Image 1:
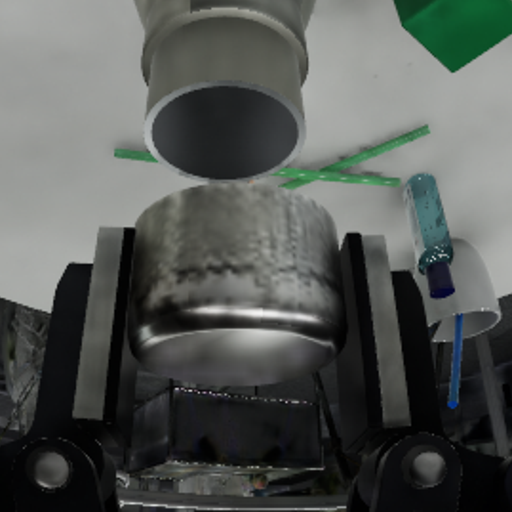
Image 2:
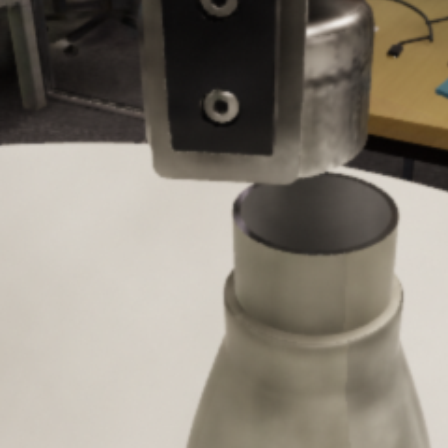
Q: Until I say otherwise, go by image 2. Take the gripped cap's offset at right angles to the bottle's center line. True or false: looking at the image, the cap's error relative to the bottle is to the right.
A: False

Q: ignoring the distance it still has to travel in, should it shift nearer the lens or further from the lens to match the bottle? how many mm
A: further from the lens, 1.3 mm

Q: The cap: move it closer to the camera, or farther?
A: Farther
